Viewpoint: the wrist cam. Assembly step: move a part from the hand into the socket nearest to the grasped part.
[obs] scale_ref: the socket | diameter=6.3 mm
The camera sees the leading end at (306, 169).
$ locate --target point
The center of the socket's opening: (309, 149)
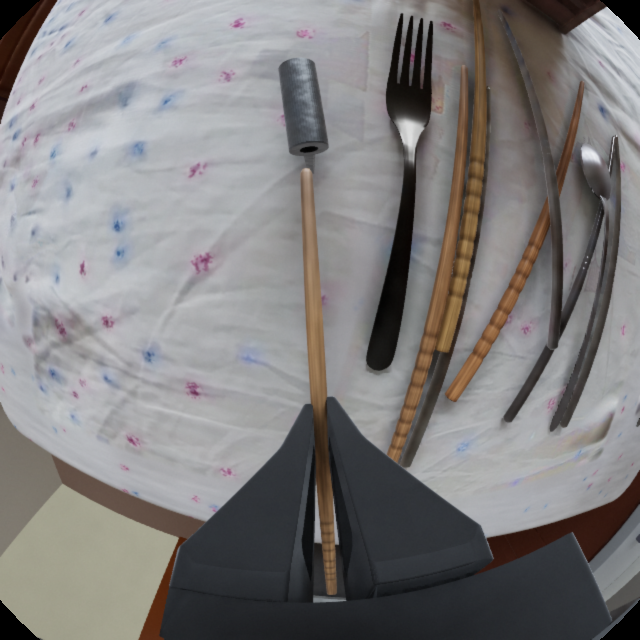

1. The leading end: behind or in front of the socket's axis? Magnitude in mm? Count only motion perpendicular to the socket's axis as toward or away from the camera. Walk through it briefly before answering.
Leading end at (306, 169), socket at (309, 149)
Gap along the axis ≈ 8.5 mm
Pushed straight in, it lands at (302, 145)
Its miss has a component of 4.6 px toward the viewer
Scale that way ≈ 0.97 px/mm
Offset = 4.6 / 0.97 = 4.7 mm
Answer: in front, 4.7 mm

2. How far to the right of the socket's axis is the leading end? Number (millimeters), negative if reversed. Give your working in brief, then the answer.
Leading end at (306, 169), socket at (309, 149)
Gap along the axis ≈ 8.5 mm
Pushed straight in, it lands at (302, 145)
Its miss has a component of 5.7 px to the left
Scale that way ≈ 3.02 px/mm
Offset = 5.7 / 3.02 = 1.9 mm
Answer: -1.9

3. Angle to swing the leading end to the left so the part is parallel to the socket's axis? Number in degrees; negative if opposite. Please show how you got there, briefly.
Leading end at (306, 169)
50 mm back along its center line: (314, 321)
If it were straight, that would be at (326, 320)
The difference has a component of 12.0 px to the left
At about 3.02 px/mm, that's 12.0 / 3.02 = 4.0 mm
Its rear end leans asin(4.0 / 50) = 5° that way, so its leading end points to the right
Answer: 5

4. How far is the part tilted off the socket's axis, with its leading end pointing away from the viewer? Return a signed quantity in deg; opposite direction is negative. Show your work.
If it were straight, the part would be seen about 74° from end-on
It's seen about 74° from end-on
Its rear end leans 74 - 74 = 0°
Answer: 0

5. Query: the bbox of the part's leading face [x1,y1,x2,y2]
[299, 167, 312, 171]

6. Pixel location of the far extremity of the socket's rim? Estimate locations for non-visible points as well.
(309, 152)

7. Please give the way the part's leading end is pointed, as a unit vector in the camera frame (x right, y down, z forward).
[-0.05, -0.97, -0.24]

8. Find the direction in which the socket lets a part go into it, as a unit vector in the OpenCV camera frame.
[-0.13, -0.96, -0.24]

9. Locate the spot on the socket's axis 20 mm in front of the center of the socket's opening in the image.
(316, 204)
